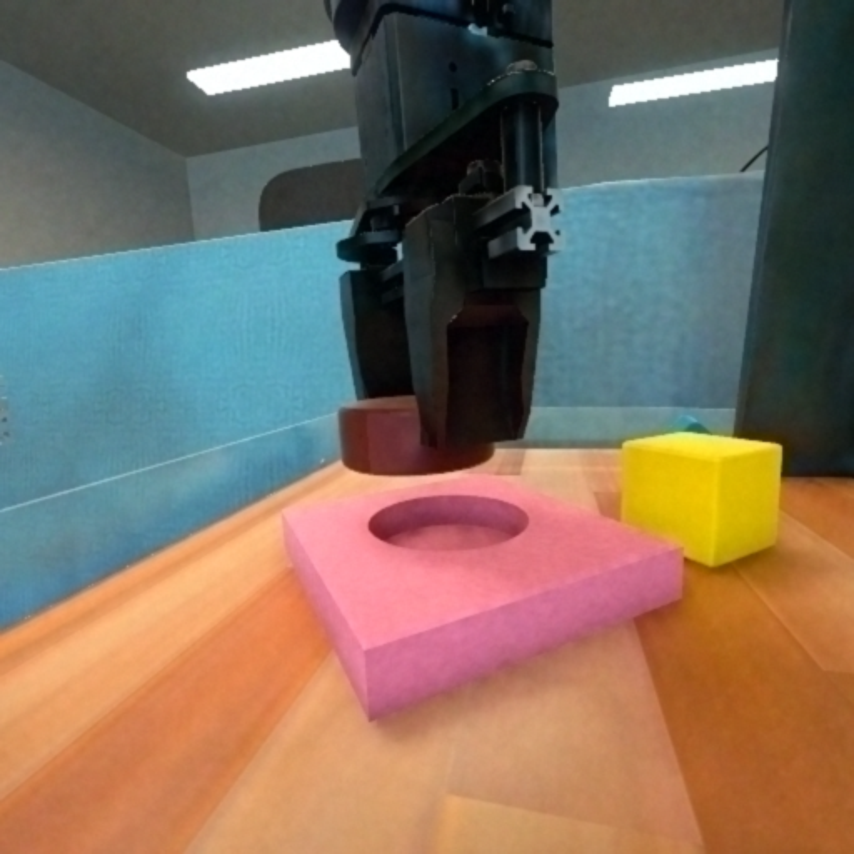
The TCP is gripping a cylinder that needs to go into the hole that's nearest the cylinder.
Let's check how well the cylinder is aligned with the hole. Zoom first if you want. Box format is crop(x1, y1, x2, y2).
crop(160, 250, 580, 670)
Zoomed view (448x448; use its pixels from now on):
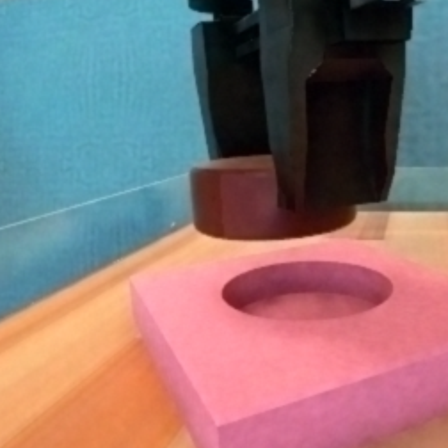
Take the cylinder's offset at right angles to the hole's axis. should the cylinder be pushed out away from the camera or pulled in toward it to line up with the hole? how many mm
pulled in toward the camera, 3 mm
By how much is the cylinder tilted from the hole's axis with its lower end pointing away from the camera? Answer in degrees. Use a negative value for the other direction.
-1
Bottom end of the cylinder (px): x=275, y=223
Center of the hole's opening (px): x=306, y=285
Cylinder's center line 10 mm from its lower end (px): x=273, y=185
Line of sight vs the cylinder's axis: 78 degrees
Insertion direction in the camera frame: [0.05, 0.99, 0.15]
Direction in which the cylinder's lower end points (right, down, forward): [0.06, 0.99, 0.14]
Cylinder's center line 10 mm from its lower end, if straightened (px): x=273, y=185
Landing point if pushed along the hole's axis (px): x=278, y=283
